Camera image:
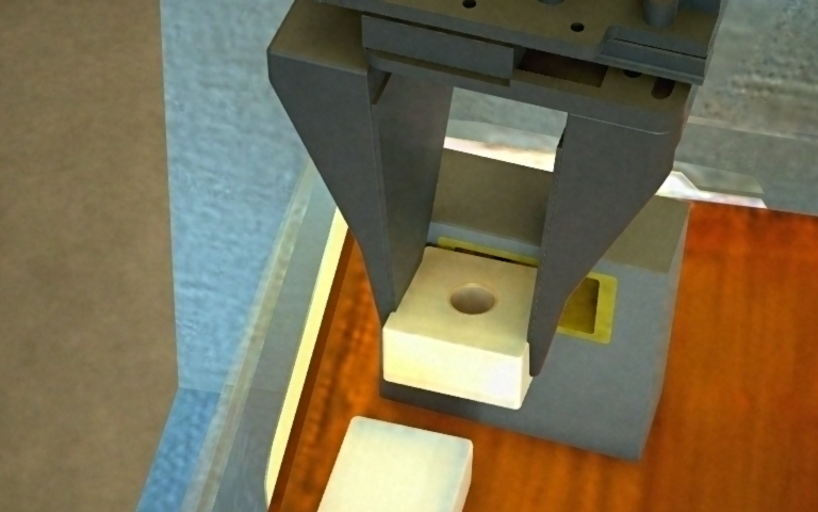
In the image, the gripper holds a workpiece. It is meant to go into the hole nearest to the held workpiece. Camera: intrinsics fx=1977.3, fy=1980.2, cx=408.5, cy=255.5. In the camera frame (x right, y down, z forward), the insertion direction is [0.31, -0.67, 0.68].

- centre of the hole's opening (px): (524,290)
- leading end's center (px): (490,283)
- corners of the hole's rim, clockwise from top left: (454,246), (599,280), (593,334), (452,300)
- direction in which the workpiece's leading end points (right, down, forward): [0.31, -0.60, 0.74]
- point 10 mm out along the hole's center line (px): (512,321)
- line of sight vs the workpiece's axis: 42 degrees
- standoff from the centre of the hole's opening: 1 mm
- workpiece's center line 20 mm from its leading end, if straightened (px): (464,346)
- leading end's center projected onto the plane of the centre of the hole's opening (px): (492,279)

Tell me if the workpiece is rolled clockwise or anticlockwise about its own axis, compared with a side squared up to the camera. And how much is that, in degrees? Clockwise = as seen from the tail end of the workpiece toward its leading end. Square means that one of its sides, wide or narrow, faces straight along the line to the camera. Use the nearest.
18 degrees anticlockwise

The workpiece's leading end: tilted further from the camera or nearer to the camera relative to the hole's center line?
further

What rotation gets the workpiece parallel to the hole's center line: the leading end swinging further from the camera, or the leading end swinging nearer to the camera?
nearer

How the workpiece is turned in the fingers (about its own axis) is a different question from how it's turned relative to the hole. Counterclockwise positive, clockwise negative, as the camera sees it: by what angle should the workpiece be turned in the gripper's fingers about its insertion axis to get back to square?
-3°

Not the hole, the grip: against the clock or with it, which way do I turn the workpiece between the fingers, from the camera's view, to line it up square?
with

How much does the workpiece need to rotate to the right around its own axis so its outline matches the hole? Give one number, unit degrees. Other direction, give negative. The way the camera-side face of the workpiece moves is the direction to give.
+3
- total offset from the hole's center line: 7 mm
